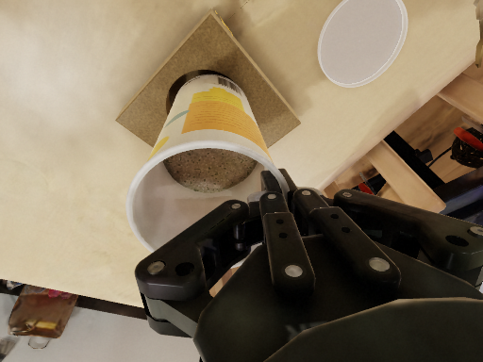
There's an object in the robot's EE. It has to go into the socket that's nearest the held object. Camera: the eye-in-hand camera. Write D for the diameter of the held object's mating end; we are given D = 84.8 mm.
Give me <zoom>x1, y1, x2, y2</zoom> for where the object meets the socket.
<zoom>50, 30, 350, 330</zoom>
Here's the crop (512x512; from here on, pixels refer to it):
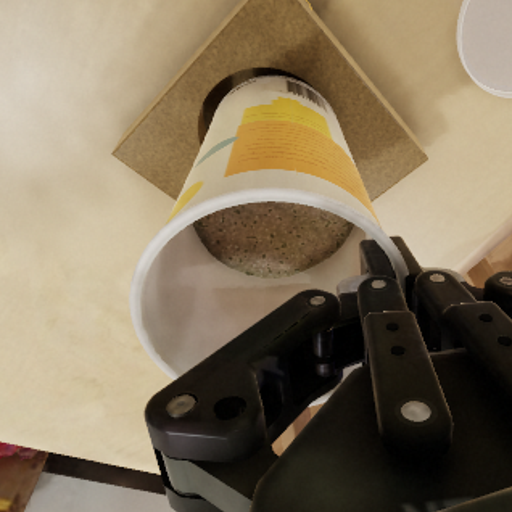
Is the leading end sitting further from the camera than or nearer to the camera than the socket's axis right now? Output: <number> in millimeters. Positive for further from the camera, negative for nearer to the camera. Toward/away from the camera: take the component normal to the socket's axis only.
1.2
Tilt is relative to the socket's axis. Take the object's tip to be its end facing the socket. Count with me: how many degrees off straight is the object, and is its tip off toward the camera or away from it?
8 degrees, away from the camera.
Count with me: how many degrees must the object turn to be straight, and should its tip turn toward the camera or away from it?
8 degrees, toward the camera.
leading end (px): (277, 144)
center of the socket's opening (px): (268, 138)
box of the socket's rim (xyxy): [198, 67, 335, 196]
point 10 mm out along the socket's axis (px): (268, 145)
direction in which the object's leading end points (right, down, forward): [-0.09, -0.53, 0.84]
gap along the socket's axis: 5.7 mm
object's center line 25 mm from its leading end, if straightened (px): (277, 163)
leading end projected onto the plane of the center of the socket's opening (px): (277, 140)
